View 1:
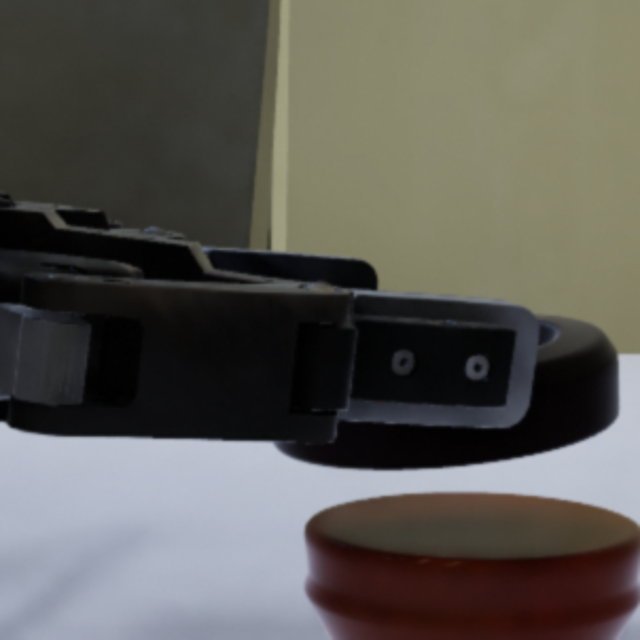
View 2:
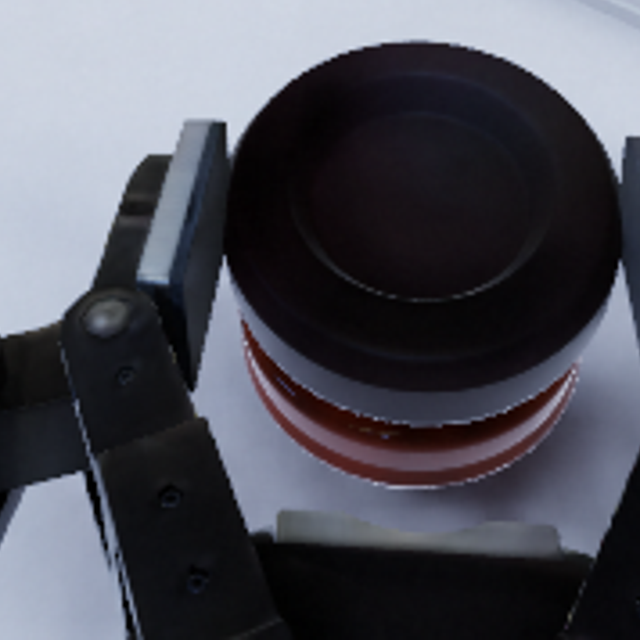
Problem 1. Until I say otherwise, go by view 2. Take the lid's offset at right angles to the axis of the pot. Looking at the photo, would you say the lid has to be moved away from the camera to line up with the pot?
Yes

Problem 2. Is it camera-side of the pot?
Yes.

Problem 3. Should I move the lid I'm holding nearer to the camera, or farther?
I should move it farther.

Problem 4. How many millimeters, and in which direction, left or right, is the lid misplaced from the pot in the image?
1 mm, right

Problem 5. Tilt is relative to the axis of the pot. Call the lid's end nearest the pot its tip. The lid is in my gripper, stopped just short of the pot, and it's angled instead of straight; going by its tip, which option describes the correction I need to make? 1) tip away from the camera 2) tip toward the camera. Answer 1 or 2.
2
